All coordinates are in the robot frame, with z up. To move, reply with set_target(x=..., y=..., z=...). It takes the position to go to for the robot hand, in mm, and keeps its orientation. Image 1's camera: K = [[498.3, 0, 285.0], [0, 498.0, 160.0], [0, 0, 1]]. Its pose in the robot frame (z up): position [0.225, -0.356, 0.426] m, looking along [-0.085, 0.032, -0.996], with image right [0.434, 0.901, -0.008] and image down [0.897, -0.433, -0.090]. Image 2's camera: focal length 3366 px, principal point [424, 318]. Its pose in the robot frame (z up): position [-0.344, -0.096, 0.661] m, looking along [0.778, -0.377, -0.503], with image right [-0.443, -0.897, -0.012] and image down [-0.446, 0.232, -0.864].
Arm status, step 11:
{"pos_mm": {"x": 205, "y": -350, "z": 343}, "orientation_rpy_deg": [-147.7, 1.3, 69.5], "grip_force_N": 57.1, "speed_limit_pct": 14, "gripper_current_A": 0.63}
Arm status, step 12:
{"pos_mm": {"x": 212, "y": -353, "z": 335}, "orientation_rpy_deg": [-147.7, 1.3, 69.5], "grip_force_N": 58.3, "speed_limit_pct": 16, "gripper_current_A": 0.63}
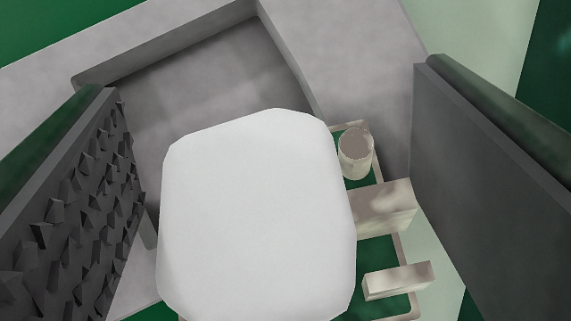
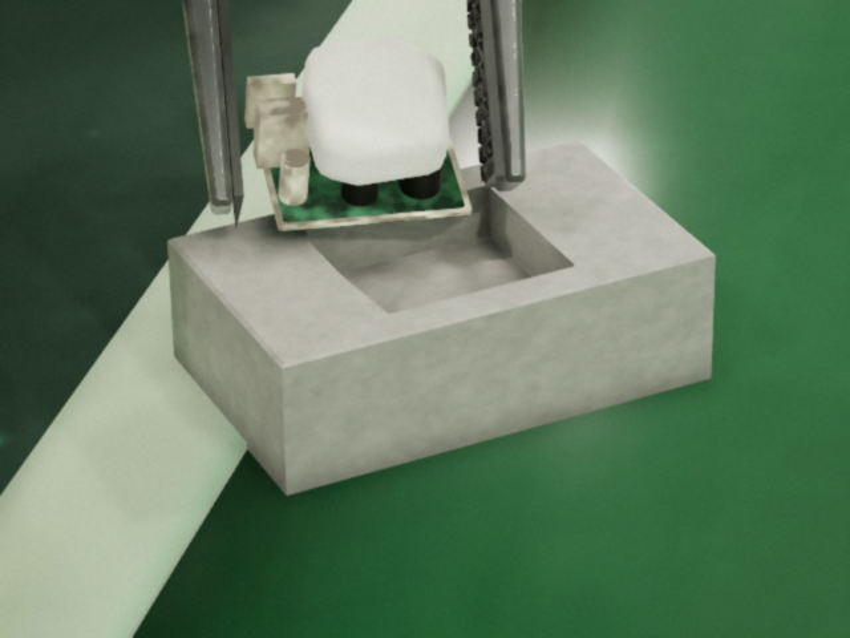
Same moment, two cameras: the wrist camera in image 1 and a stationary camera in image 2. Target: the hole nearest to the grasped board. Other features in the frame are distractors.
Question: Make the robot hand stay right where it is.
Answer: set_target(x=212, y=-353, z=335)
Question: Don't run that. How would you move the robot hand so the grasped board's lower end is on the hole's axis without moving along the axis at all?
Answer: set_target(x=184, y=-358, z=335)
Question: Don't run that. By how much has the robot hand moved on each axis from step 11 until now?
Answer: {"x": 7, "y": -3, "z": -8}
